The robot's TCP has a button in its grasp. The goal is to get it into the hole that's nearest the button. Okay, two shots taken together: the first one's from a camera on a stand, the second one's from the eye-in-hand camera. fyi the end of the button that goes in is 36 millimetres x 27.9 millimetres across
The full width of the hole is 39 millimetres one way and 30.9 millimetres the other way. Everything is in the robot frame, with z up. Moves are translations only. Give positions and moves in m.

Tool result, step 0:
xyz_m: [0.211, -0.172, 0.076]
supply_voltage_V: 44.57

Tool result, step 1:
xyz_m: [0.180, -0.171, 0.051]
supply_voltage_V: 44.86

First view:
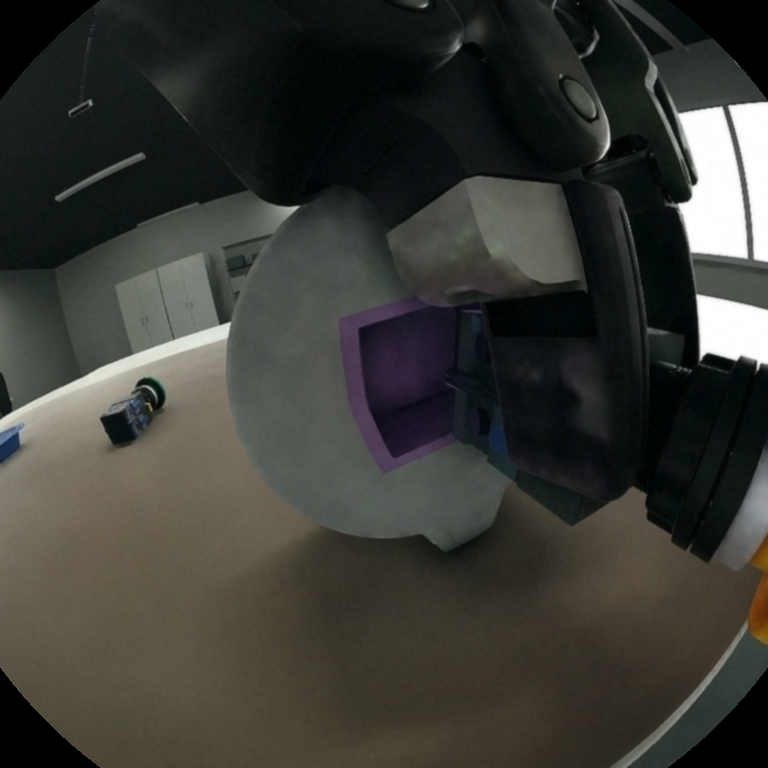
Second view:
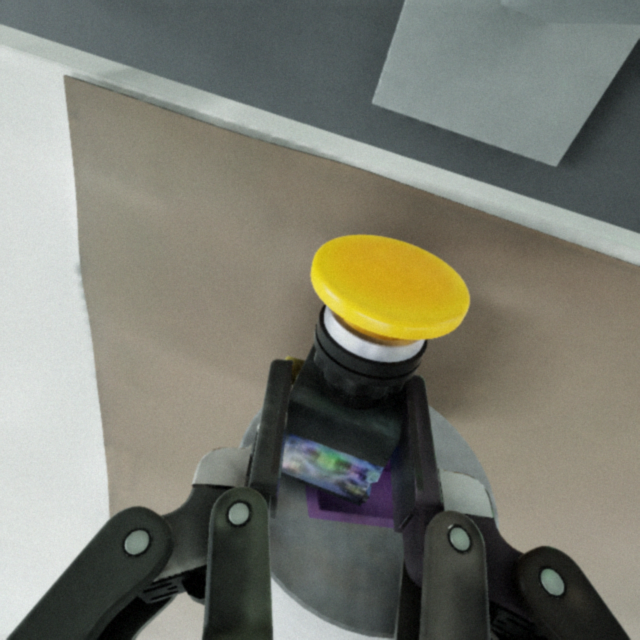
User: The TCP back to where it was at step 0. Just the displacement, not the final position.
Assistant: [0.031, -0.001, 0.025]
